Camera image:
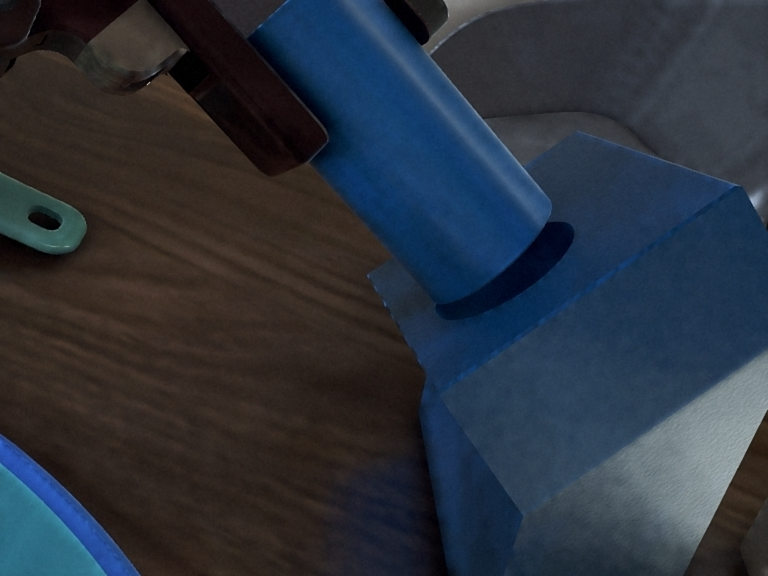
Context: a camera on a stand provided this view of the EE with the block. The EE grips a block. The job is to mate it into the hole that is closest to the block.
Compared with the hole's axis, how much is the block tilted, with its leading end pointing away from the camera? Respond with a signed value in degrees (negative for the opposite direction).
-2
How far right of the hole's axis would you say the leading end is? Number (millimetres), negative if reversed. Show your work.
Leading end at (491, 251), hole at (503, 269)
Gap along the axis ≈ 4.6 mm
Pushed straight in, it lands at (503, 270)
Its miss has a component of 0.0 px right
Scale that way ≈ 5.22 px/mm
Offset = 0.0 / 5.22 = 0.0 mm
Answer: 0.0
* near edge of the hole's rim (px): (519, 293)
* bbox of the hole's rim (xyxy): [435, 221, 574, 320]
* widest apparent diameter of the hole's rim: 161 px
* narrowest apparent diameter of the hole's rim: 54 px
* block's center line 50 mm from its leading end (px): (316, 50)
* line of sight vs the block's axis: 73°
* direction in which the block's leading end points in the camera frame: [0.65, 0.72, 0.25]
